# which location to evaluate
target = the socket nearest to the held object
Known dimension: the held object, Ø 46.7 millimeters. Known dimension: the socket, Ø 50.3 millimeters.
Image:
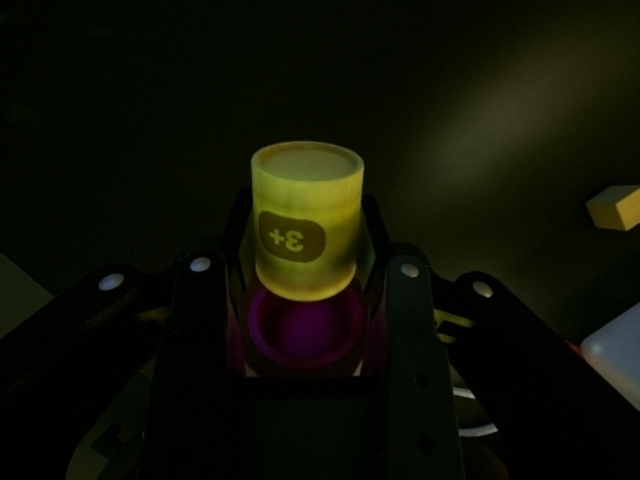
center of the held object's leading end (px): (306, 260)
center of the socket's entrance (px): (306, 310)
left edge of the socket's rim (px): (257, 311)
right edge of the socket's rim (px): (354, 309)
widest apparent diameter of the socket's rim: 98 px
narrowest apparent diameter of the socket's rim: 83 px
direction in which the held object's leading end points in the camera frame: [-0.05, 0.77, 0.63]
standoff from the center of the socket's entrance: 28 mm
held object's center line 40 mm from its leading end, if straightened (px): (306, 179)
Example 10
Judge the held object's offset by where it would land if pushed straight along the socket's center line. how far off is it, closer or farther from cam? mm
farther, 8 mm
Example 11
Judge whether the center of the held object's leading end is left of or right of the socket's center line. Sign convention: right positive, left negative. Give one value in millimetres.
0
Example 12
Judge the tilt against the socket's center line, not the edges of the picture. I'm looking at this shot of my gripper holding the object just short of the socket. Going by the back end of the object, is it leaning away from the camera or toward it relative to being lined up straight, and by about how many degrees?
Toward the camera, 2.5°
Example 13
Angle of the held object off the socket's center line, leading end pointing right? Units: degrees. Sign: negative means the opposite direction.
-1.0
